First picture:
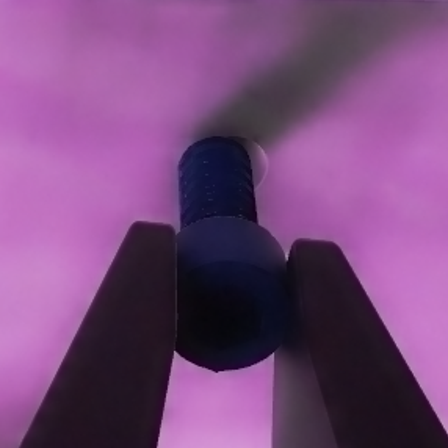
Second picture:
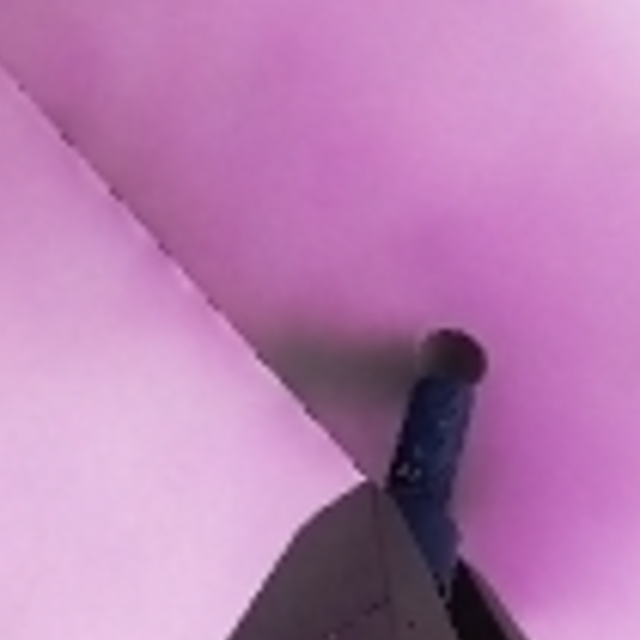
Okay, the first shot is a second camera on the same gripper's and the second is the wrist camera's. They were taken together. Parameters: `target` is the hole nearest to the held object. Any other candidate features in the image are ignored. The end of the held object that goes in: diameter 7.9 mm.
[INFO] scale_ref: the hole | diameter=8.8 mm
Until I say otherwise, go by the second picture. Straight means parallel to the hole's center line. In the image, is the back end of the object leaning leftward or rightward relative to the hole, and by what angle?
Rightward, 5.4°
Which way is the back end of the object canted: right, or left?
It's canted right.
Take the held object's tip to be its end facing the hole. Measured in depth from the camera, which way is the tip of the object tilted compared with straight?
Toward the camera
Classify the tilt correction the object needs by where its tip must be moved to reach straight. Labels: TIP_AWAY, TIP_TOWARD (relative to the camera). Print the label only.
TIP_AWAY
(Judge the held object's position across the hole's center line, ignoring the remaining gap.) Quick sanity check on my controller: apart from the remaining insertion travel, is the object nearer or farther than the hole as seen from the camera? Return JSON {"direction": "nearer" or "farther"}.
{"direction": "farther"}
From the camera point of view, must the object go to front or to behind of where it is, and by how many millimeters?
To front, 3.4 mm
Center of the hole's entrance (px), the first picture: (227, 170)
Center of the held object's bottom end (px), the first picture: (214, 166)
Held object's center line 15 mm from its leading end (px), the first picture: (220, 241)
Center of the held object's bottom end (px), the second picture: (443, 393)
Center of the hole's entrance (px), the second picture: (451, 359)
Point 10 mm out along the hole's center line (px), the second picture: (432, 407)
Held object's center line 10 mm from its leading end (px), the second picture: (426, 457)
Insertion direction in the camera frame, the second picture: [0.18, -0.43, 0.89]
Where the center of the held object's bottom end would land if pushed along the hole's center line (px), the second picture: (448, 381)
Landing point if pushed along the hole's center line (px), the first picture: (209, 151)
